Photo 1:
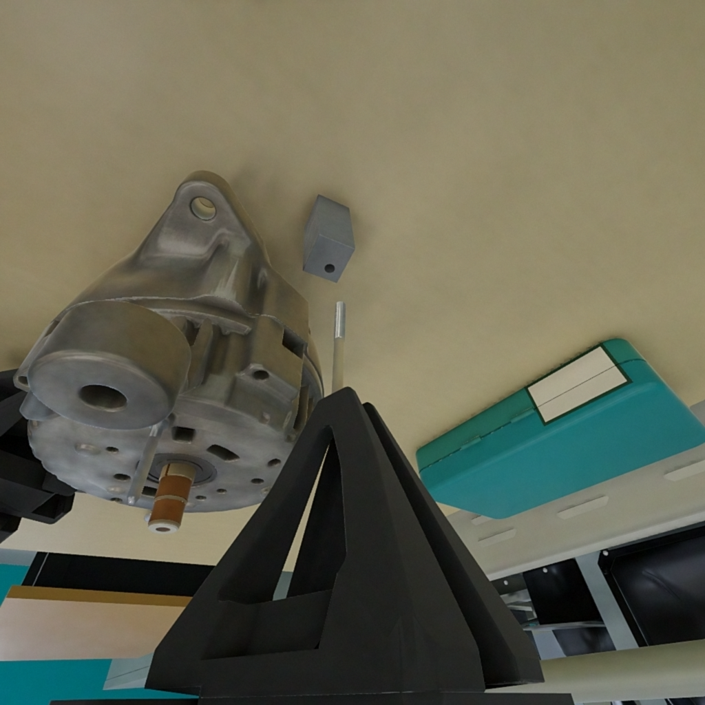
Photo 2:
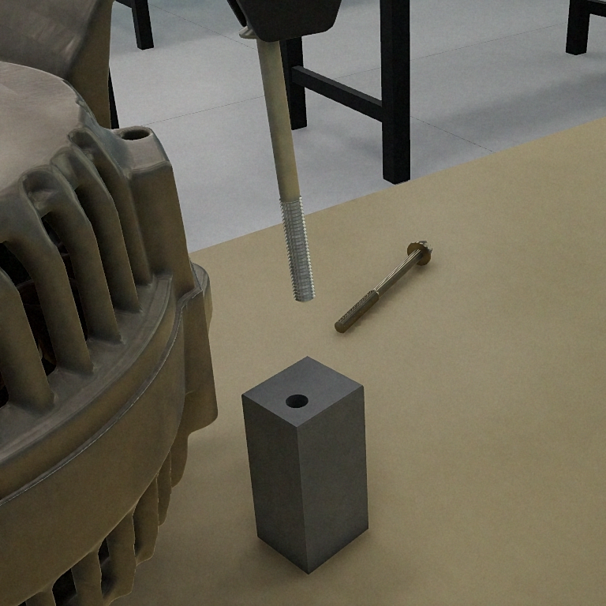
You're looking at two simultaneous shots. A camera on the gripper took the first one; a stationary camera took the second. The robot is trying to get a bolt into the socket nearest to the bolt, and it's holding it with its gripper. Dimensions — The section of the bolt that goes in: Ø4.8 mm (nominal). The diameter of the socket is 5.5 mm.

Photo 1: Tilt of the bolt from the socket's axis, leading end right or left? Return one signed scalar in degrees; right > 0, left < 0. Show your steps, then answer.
Leading end at [340, 304]
50 mm back along its center line: [337, 389]
If it were straight, that would be at [347, 389]
The difference has a component of 9.9 px left
At about 2.7 px/mm, that's 9.9 / 2.7 = 3.7 mm
Its back end leans asin(3.7 / 50) = 4° that way, so its leading end points right
So: 4
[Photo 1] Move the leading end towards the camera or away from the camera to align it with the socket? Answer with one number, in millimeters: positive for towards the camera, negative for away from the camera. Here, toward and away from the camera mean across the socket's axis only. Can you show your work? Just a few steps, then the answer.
Photo 1: leading end at [340, 304], socket at [329, 268]
Photo 2: leading end at [305, 299], socket at [296, 401]
Let g be the gap along the axis, d the offset away from photo 1's camera, and s the offset to the right in photo 1
s ≈ 4.2 mm
In photo 1 it looks 16.6 mm out along the axis: 0.54 g + 0.84 d - 0.02 s = 16.6
In photo 2 it looks 22.2 mm out along the axis: 0.81 g - 0.55 d - 0.22 s = 22.2
Solving: g = 29.3 mm, d = 1.1 mm
So: 1.1
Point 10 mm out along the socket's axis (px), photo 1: [330, 279]
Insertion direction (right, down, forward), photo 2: [0.06, 0.86, 0.51]
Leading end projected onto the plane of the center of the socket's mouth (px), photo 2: [312, 406]
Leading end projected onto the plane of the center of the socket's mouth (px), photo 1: [337, 269]
